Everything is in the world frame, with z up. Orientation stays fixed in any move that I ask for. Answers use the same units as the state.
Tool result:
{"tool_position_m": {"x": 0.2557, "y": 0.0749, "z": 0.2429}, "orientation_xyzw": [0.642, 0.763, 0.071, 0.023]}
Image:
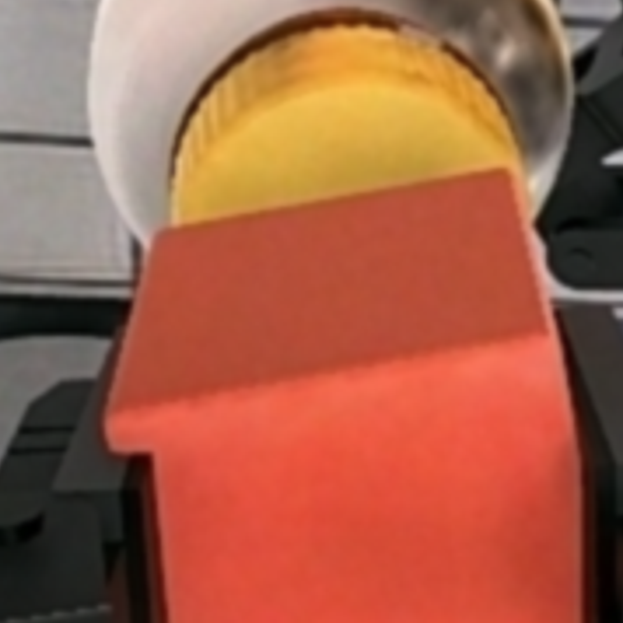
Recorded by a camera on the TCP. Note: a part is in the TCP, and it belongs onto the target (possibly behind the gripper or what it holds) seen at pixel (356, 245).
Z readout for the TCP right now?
0.2429 m

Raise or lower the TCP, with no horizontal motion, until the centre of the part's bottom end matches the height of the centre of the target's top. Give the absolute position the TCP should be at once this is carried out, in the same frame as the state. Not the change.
{"x": 0.2557, "y": 0.0749, "z": 0.2287}

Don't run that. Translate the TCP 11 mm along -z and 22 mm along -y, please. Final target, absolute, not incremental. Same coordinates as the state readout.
{"x": 0.2557, "y": 0.0529, "z": 0.2319}
